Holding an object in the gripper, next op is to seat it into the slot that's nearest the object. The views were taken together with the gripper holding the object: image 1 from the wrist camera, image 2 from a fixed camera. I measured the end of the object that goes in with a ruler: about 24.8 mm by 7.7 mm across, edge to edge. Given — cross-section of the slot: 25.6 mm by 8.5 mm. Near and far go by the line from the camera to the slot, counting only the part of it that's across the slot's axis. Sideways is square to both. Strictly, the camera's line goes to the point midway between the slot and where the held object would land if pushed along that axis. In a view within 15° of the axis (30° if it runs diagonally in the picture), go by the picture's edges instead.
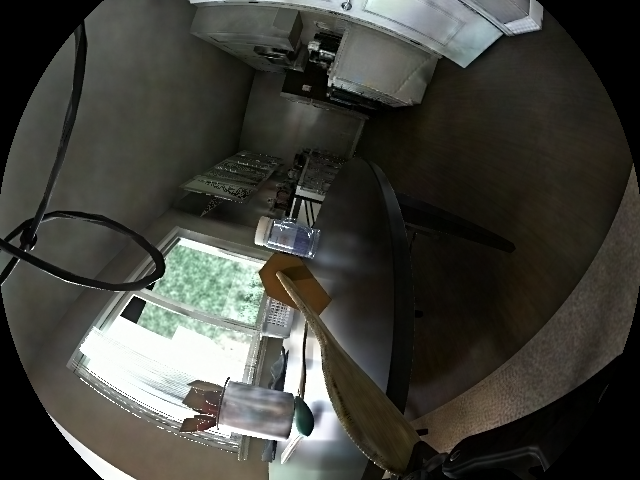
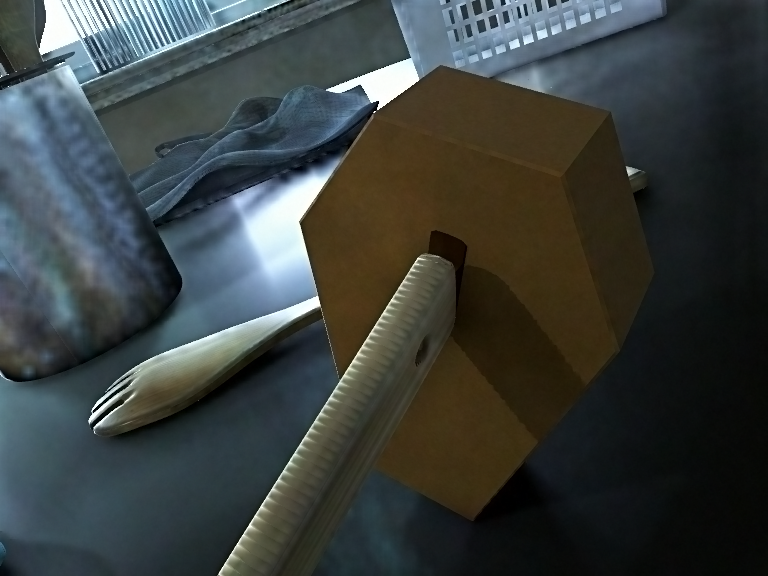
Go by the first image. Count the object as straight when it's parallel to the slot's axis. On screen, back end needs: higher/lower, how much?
Higher, 9°

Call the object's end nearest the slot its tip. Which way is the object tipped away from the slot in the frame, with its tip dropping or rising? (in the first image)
rising

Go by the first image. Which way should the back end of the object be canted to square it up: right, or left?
It should be canted left.

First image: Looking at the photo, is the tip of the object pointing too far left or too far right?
It's pointing too far left.

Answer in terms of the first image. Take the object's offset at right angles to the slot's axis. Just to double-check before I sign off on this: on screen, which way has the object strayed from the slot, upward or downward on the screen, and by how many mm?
Upward, 2 mm
